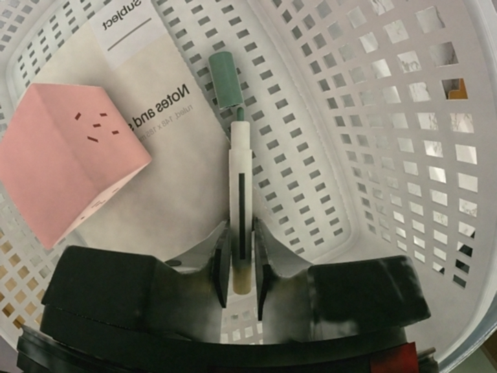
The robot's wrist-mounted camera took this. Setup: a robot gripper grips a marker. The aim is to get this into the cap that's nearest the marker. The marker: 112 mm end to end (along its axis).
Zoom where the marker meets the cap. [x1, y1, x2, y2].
[170, 80, 270, 180]
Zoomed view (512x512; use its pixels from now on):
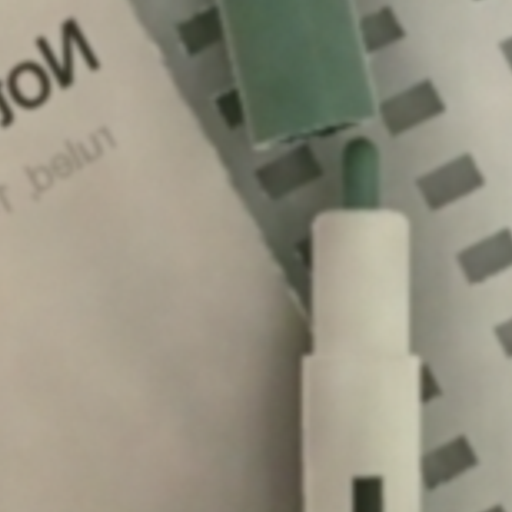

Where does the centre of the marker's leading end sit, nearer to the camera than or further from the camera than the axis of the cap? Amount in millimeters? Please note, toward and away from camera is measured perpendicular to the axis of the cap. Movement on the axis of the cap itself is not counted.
Unclear from this view: probably between 5.0 mm nearer and 14.0 mm further. I'd look again from closer, or from another side.

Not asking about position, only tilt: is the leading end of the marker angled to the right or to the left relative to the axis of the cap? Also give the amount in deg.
Right, 13 deg

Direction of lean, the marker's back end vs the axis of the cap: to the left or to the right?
Left

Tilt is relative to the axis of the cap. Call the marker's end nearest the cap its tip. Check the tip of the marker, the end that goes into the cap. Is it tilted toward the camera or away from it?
Away from it

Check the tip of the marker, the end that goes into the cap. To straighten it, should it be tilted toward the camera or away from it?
Toward the camera
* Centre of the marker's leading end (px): (360,138)
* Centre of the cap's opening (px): (316,133)
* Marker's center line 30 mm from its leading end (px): (361,421)
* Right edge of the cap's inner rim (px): (364,121)
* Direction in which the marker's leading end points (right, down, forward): [0.00, -0.98, -0.19]
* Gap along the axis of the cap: 1.6 mm
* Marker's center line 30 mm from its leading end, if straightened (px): (424,411)
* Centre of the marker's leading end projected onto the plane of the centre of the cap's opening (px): (357,123)
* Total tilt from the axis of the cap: 14 deg
